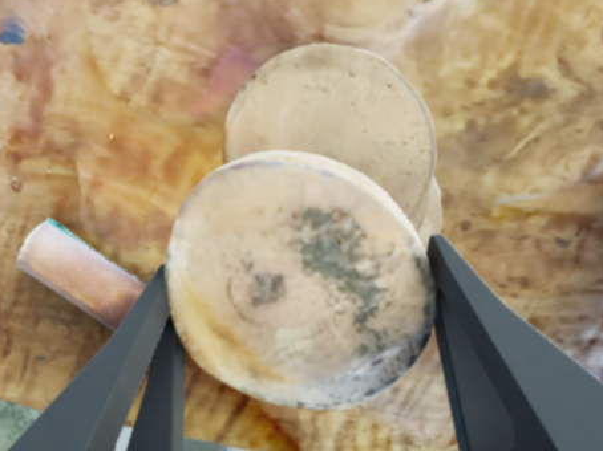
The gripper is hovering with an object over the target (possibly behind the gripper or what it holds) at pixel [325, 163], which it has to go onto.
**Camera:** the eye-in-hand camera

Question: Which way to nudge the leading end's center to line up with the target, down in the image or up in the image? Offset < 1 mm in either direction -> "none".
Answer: up
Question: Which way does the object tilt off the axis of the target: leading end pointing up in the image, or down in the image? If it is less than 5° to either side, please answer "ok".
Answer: ok
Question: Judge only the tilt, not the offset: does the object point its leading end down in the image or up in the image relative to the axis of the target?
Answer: up
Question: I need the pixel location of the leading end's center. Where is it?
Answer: (306, 268)
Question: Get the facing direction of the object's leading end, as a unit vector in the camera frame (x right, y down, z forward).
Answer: [0.03, -0.35, 0.94]
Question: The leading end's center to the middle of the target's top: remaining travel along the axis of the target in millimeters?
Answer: Unclear from nearly end-on: probably 3 to 20 mm. A side view would settle it.
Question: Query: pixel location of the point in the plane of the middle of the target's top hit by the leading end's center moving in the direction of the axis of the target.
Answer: (306, 254)
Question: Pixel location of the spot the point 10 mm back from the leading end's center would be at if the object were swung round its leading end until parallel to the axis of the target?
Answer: (306, 277)
